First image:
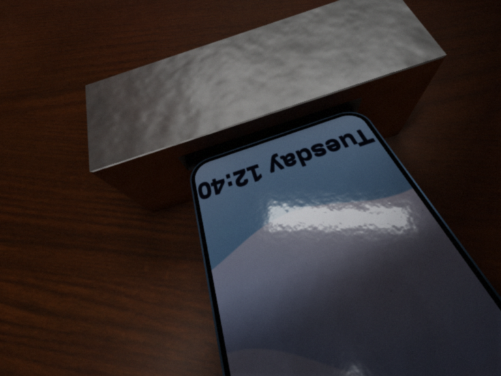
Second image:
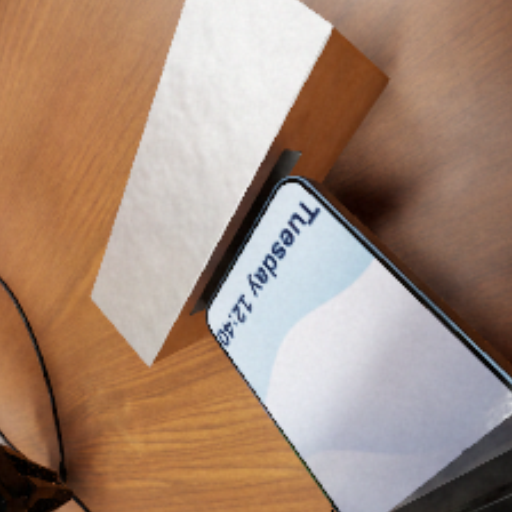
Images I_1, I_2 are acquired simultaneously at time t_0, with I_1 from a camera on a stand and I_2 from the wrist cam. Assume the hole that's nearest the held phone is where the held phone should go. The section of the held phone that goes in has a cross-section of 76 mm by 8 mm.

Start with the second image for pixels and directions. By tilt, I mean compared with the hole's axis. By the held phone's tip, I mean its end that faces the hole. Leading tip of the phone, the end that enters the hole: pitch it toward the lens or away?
Toward the lens
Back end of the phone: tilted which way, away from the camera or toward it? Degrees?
Toward the camera, 9°
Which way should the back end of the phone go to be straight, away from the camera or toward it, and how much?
Away from the camera, 9 degrees.
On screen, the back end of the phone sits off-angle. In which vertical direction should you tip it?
Up
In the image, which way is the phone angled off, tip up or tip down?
Tip up
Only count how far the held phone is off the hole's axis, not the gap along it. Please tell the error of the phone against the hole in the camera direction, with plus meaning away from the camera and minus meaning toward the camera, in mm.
-2 mm
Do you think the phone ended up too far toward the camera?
Yes
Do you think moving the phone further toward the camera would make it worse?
Yes
